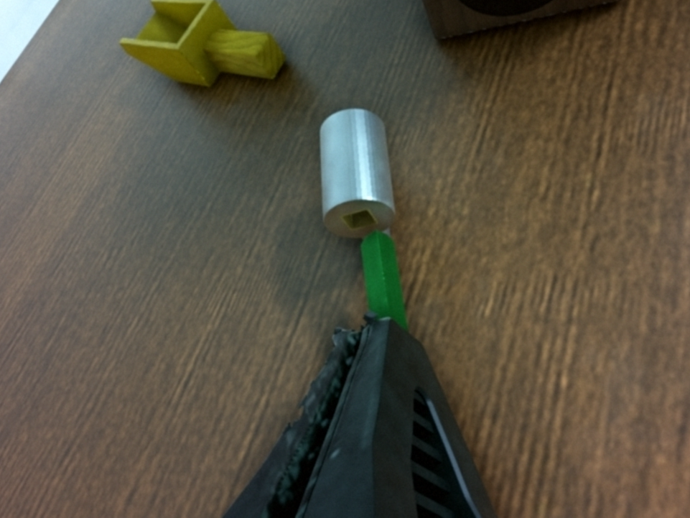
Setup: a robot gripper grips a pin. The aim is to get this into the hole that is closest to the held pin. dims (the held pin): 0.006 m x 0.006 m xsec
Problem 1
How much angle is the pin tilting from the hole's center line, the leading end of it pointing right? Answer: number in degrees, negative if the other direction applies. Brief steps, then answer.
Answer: Leading end at (375, 234)
20 mm back along its center line: (386, 310)
If it were straight, that would be at (383, 310)
The difference has a component of 3.5 px right
At about 4.42 px/mm, that's 3.5 / 4.42 = 0.8 mm
Its rear end leans asin(0.8 / 20) = 2° that way, so its leading end points left
=> -2
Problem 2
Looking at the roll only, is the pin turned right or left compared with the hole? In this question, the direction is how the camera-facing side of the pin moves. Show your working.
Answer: Across its leading end, its midline runs from (369, 239) to (383, 230)
Matched to the hole, that would run from (366, 237) to (385, 232)
So it's rolled about 27° left
=> left
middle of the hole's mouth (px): (359, 219)
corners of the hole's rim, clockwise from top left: (341, 216), (367, 209), (376, 222), (351, 229)
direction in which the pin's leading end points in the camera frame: [-0.08, -0.86, 0.50]
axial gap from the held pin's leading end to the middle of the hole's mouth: 5.0 mm
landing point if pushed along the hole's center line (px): (374, 217)
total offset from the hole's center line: 3.8 mm
